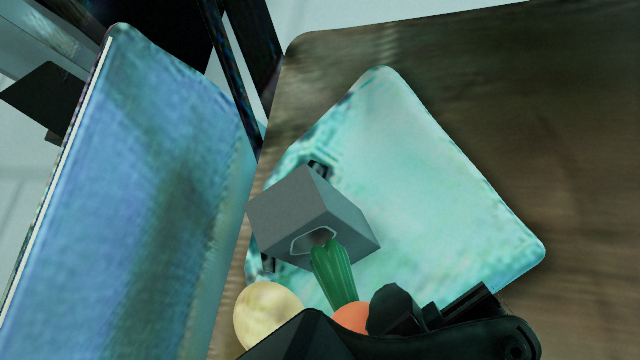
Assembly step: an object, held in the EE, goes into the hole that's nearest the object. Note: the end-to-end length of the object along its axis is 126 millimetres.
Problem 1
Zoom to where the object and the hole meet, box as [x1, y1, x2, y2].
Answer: [230, 170, 420, 360]
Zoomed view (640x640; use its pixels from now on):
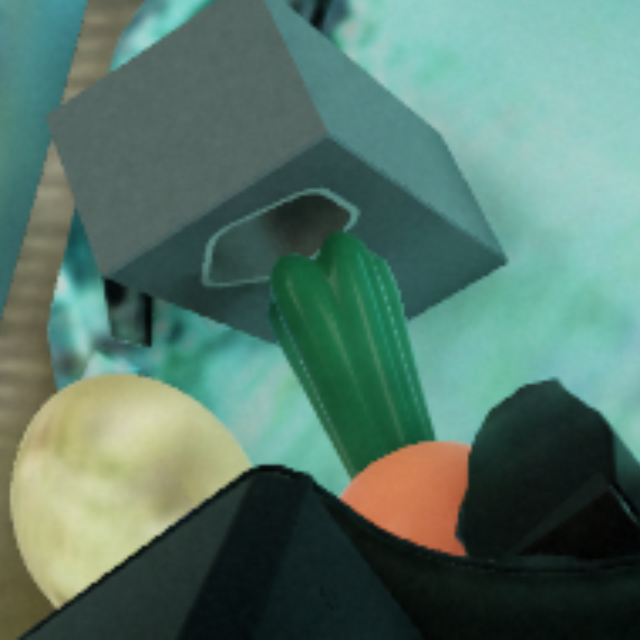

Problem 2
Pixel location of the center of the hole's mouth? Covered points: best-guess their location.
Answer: (277, 240)

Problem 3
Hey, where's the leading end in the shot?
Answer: (316, 264)

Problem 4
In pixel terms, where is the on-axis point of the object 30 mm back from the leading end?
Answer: (401, 460)

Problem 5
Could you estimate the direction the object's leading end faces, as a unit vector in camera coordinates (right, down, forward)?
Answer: [-0.33, -0.67, 0.67]

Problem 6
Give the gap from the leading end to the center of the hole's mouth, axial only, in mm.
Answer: 5.6 mm

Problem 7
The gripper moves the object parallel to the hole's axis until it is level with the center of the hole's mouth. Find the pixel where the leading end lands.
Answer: (300, 229)

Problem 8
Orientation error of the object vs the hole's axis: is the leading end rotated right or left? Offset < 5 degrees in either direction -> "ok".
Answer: ok

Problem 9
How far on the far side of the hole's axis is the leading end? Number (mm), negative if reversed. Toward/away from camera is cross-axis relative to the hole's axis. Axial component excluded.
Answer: -0.3

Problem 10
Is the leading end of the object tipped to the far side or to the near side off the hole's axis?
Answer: far side

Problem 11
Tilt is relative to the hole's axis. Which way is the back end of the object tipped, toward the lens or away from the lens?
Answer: Toward the lens
